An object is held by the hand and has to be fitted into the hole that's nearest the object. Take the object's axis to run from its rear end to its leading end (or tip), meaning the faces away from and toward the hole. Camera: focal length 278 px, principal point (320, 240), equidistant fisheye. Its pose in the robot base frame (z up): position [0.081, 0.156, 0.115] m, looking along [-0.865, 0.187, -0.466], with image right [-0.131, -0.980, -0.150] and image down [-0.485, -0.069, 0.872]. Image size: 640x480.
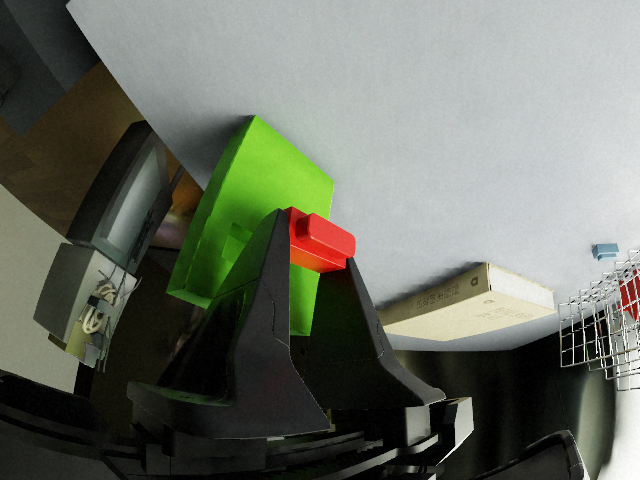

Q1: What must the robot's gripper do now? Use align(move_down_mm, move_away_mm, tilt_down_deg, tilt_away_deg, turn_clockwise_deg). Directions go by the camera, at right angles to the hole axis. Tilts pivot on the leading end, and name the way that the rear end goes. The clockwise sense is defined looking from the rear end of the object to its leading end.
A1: align(-0.4, -8.8, -1, 1, 7)

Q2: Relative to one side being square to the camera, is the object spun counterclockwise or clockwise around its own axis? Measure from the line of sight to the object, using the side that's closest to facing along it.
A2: Clockwise

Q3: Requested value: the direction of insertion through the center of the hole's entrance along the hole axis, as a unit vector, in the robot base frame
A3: [-0.56, 0.83, 0.00]

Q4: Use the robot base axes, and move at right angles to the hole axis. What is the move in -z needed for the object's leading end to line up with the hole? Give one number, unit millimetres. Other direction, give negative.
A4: -5

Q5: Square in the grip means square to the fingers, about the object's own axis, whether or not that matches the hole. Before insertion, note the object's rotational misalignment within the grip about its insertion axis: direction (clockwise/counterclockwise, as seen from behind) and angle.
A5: Counterclockwise, 3°

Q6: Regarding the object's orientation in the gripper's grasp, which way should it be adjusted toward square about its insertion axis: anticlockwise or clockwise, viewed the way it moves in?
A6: Clockwise

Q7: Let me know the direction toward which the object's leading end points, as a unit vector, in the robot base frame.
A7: [-0.57, 0.82, -0.02]
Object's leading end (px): (294, 247)
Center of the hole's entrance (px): (259, 256)
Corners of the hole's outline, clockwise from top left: (232, 221), (291, 255), (284, 287), (220, 256)
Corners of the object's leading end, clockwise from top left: (266, 216), (322, 243), (319, 273), (260, 251)
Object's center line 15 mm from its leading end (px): (320, 239)
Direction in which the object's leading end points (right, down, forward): [-0.73, 0.20, 0.65]
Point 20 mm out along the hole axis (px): (290, 247)
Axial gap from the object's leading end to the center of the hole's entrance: 13 mm
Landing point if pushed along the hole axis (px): (274, 252)
